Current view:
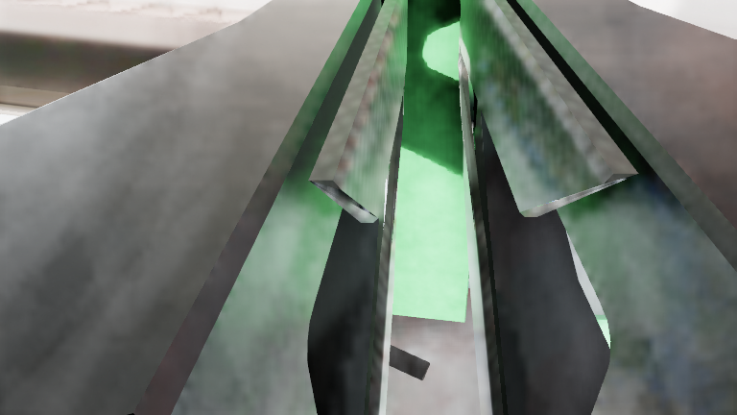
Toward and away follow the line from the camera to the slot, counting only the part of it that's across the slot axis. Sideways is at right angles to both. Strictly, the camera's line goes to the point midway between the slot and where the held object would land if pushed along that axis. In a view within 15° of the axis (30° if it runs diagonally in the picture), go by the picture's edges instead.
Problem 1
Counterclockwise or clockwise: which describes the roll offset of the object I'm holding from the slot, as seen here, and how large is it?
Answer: Counterclockwise, 13°.
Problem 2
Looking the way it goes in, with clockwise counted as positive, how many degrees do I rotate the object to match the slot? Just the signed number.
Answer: +13
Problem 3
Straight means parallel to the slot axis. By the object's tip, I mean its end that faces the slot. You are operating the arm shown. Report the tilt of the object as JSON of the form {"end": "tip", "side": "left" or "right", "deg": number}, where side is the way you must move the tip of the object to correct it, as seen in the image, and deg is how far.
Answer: {"end": "tip", "side": "left", "deg": 13}
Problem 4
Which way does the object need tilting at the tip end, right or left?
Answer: Left
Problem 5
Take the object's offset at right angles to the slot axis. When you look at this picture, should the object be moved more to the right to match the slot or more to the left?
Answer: left
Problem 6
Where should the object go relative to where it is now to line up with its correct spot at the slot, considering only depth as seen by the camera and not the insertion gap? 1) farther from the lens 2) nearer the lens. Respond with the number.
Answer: 2
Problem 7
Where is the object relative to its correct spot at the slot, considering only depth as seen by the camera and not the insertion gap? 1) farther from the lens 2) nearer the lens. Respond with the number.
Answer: 1
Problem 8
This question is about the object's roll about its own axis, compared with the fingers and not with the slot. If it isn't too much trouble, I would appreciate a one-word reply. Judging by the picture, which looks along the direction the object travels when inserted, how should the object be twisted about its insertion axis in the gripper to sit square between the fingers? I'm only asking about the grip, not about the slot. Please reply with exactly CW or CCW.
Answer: CCW
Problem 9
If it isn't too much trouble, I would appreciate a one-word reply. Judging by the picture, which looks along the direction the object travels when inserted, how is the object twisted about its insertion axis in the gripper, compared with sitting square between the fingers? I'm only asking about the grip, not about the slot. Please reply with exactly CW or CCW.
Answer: CW
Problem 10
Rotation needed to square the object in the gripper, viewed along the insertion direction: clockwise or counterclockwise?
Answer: Counterclockwise
